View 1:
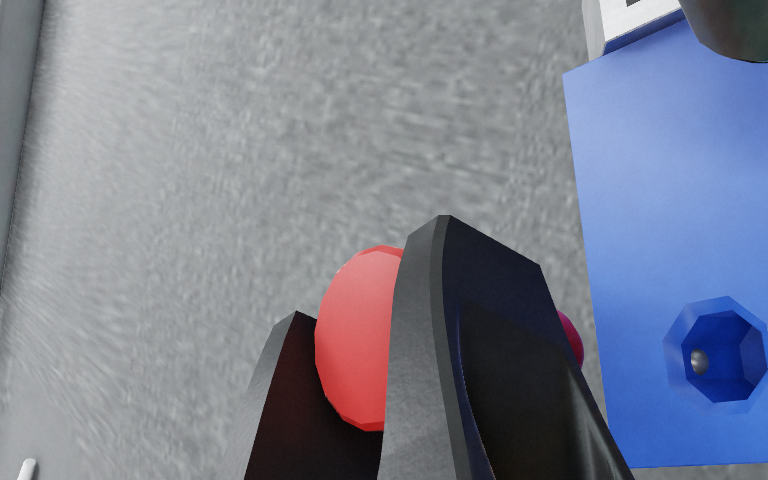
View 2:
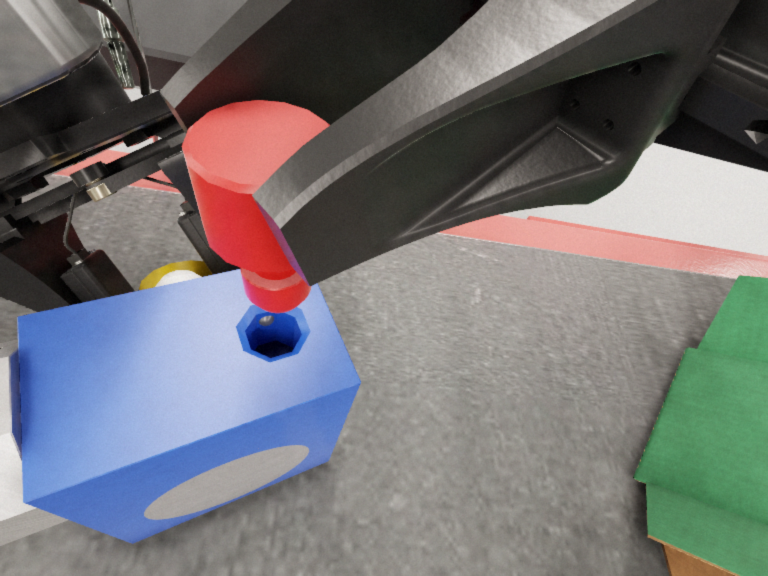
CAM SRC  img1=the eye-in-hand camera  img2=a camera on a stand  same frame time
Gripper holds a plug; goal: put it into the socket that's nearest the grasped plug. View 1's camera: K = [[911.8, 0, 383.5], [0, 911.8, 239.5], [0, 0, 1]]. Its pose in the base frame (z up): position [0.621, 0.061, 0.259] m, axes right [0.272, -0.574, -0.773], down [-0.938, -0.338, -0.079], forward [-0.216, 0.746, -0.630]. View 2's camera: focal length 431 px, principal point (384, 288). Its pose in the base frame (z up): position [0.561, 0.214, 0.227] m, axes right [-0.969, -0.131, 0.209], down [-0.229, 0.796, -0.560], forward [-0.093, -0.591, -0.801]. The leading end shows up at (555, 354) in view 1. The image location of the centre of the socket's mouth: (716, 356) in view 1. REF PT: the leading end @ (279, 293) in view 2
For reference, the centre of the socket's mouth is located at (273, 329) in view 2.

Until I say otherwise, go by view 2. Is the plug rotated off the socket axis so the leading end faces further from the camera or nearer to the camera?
Nearer
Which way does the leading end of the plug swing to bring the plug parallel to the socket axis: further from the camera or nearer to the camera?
Further
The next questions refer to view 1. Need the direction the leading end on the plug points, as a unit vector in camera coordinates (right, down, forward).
[0.73, 0.14, 0.67]
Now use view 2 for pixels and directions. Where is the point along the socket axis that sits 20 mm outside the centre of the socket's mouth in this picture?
(273, 295)
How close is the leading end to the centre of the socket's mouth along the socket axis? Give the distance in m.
0.036 m
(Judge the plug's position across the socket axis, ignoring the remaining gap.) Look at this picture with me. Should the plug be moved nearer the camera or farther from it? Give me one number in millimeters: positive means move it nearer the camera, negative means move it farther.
-9 mm
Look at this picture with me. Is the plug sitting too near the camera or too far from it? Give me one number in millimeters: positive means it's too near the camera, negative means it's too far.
+9 mm
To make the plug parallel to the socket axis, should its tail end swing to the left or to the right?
Right
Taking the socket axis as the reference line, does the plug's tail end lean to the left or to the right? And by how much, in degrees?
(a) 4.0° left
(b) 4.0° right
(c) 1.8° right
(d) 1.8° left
a
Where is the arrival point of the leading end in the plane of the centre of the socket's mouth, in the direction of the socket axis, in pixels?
(277, 355)
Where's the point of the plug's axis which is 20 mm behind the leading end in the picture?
(273, 237)
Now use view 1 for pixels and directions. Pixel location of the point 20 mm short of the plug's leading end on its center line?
(479, 347)
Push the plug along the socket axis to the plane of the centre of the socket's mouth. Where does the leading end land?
(672, 354)
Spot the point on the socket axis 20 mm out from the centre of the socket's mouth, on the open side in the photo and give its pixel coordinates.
(654, 356)
